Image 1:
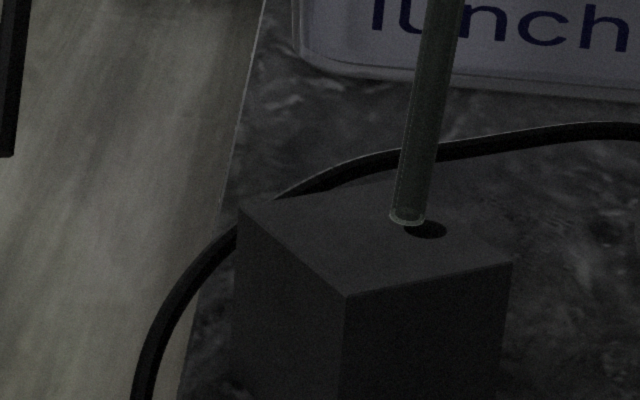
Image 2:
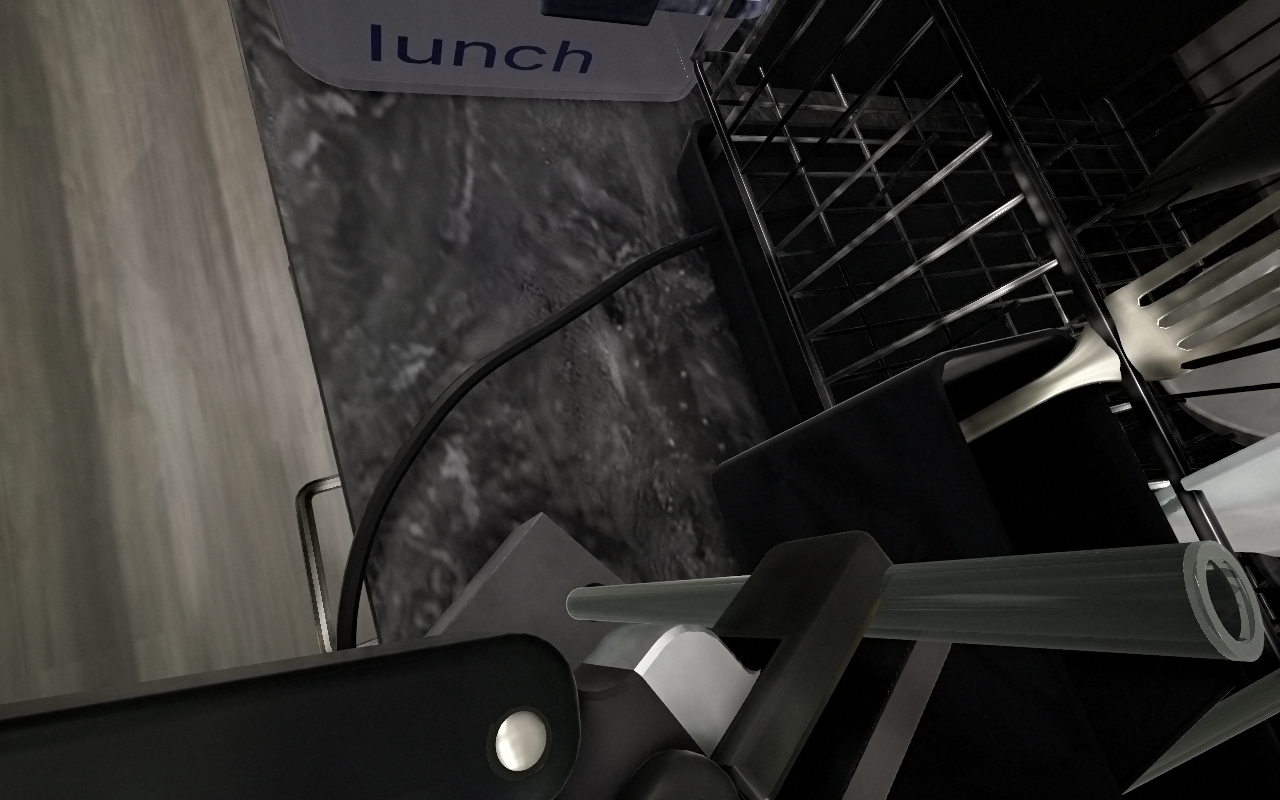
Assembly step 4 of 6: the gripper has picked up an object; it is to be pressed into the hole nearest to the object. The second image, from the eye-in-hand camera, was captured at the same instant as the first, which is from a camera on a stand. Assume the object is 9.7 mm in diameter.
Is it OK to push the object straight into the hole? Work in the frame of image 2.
Not yet. Tilt the object's back end 4.1 degrees toward the camera, pivoting on its leading end. Shift the object 5.6 mm away from the camera. Then guide it straight in.
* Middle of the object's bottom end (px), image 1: [406, 217]
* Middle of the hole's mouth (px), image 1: [425, 229]
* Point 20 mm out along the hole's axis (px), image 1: [432, 163]
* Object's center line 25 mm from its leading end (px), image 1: [421, 136]
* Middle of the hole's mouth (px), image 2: [595, 602]
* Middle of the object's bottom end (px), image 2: [580, 603]
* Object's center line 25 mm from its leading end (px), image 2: [610, 603]
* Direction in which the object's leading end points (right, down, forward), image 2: [-0.44, 0.31, 0.85]
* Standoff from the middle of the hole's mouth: 2.2 mm
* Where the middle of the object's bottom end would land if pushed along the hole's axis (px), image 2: [578, 603]
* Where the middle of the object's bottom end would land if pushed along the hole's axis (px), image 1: [405, 225]
